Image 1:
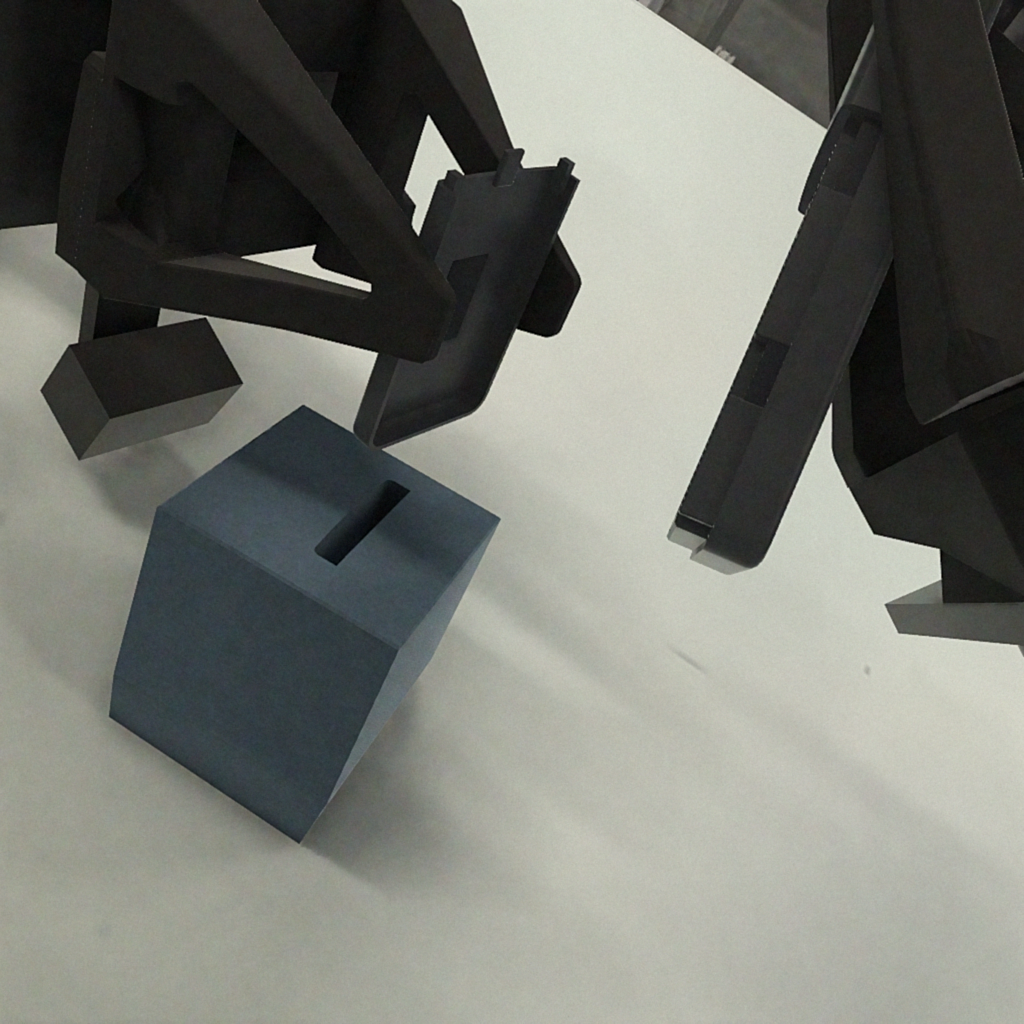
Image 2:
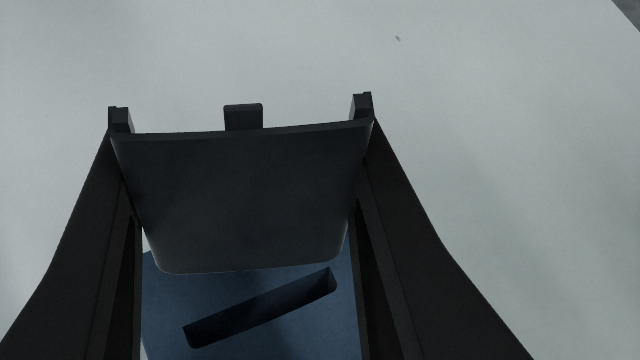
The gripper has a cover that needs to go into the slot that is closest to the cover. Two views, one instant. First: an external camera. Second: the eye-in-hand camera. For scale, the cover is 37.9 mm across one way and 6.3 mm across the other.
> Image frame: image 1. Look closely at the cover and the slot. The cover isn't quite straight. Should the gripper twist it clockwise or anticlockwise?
anticlockwise

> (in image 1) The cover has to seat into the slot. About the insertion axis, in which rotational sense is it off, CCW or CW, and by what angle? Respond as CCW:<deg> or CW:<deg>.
CW:17.3

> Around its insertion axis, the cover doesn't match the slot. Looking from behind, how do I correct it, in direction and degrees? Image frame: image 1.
Counter-clockwise by 17.3°

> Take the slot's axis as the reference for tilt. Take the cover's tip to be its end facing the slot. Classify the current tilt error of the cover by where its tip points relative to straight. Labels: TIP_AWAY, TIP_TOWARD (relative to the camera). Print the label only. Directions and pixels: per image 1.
TIP_AWAY

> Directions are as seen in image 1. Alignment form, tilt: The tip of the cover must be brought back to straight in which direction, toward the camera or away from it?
The tip must be brought back 3.2° toward the camera.

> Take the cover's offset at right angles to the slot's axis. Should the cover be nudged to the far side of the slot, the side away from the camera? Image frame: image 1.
Yes

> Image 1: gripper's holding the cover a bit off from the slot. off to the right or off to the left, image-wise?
to the right
